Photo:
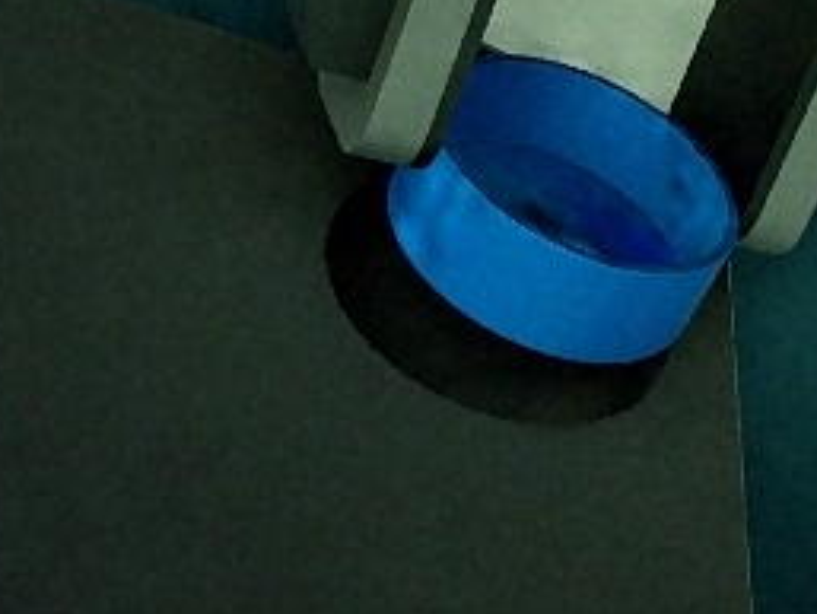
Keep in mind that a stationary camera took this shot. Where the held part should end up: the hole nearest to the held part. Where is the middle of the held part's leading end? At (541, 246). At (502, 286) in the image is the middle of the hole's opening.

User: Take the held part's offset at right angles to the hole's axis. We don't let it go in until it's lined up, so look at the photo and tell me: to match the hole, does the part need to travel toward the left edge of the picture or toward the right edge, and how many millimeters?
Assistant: Toward the left edge, 1.6 mm
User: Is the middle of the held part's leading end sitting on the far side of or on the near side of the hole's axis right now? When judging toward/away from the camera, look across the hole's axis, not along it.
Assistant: far side
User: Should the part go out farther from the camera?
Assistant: No
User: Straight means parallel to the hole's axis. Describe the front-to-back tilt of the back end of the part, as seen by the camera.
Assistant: Leaning away from the camera
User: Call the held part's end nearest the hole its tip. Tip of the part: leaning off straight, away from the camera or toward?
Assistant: Toward
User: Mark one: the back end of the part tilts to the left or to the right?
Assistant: right
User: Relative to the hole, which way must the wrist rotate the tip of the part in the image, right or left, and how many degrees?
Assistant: Right, 2 degrees
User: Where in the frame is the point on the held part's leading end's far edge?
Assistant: (576, 170)
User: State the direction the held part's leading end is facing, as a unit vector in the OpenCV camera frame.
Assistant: [-0.43, 0.77, 0.47]
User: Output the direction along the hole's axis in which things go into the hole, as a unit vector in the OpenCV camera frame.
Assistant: [-0.39, 0.76, 0.52]
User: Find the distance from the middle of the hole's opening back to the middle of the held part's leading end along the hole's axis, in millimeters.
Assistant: 2.7 mm
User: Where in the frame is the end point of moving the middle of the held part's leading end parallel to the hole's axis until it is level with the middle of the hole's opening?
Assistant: (530, 267)
